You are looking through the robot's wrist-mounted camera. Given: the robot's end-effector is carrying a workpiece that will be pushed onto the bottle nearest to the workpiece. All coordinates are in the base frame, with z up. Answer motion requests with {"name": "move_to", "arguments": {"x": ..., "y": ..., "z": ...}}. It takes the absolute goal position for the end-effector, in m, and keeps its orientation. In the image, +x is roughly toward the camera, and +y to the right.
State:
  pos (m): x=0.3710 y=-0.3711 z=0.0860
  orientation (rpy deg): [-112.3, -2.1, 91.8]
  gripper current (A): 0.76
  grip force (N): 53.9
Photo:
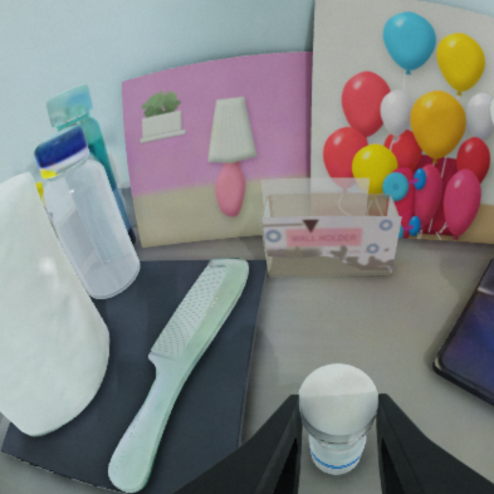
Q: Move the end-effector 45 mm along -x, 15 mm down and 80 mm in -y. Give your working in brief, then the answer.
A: Now at x=0.3710 y=-0.3711 z=0.0860
Move by x=-0.0450 y=-0.0800 z=-0.0150
x: 0.3710 - 0.0450 = 0.3260
y: -0.3711 - 0.0800 = -0.4511
z: 0.0860 - 0.0150 = 0.0710
Final answer: {"name": "move_to", "arguments": {"x": 0.3260, "y": -0.4511, "z": 0.0710}}
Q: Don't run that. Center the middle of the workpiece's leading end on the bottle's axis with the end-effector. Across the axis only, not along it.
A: {"name": "move_to", "arguments": {"x": 0.3654, "y": -0.3702, "z": 0.0860}}
